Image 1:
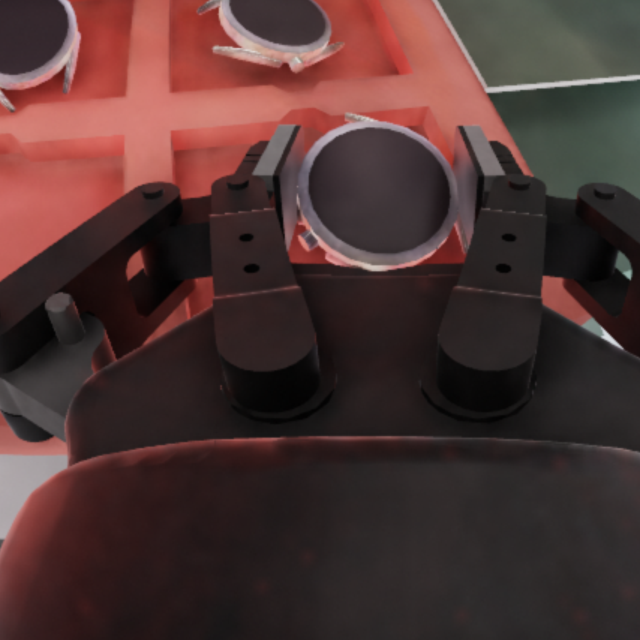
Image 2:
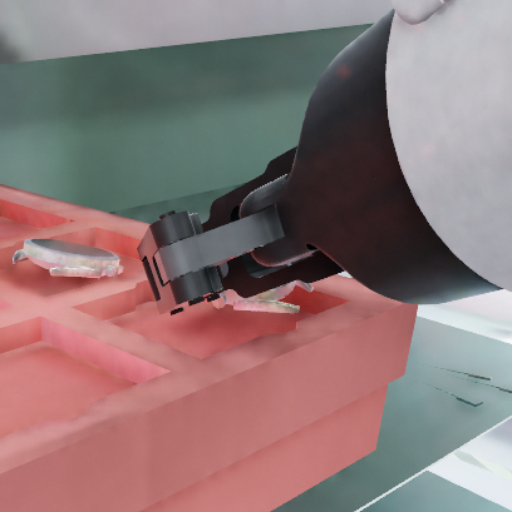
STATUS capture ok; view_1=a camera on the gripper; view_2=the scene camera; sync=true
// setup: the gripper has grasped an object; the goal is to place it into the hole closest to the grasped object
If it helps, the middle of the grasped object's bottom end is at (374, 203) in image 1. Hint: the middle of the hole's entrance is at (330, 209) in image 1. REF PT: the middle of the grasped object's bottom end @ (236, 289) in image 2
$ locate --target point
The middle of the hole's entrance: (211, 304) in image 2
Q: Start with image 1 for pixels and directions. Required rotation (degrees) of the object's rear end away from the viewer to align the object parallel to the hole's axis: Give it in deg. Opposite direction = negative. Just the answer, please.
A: 6

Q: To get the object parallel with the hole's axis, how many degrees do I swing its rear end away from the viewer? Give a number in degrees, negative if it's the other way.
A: 6

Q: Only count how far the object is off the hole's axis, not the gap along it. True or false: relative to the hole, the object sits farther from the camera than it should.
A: True

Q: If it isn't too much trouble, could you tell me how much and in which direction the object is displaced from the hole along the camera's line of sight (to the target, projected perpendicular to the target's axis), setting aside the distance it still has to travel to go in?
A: 3.3 mm away from the camera
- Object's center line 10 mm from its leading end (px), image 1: (380, 187)
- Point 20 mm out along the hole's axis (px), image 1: (338, 169)
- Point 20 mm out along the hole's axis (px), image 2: (214, 255)
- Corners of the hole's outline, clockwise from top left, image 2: (62, 304), (212, 260), (360, 303), (209, 363)
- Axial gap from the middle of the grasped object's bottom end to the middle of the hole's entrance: 4.0 mm
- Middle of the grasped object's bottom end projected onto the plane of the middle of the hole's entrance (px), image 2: (236, 298)
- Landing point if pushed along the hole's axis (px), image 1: (372, 210)
